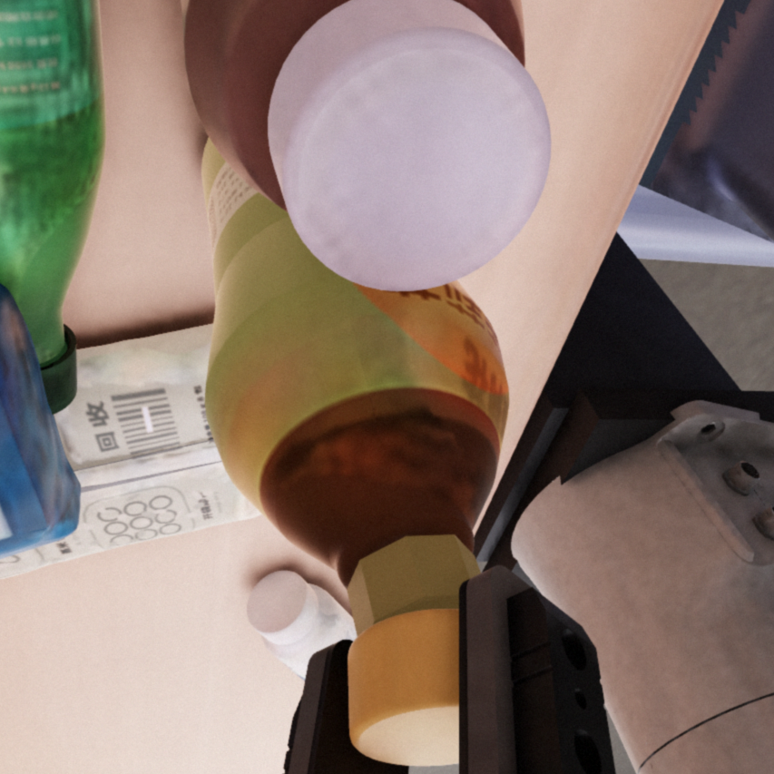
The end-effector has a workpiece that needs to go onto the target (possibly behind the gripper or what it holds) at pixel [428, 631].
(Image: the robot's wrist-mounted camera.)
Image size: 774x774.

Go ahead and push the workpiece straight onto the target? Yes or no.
No. Swing the workpiece's rear end 11 deg right, pivoting on its leading end. Then push it straight on.

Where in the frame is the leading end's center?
[433, 647]

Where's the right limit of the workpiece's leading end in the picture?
[518, 636]

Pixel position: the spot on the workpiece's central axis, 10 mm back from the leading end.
[437, 701]

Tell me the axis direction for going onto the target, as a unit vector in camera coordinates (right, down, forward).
[-0.26, -0.72, 0.65]

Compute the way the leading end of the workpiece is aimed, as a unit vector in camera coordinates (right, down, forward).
[-0.07, -0.75, 0.66]

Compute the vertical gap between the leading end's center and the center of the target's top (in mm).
3.4

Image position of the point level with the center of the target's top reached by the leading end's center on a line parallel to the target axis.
[428, 630]
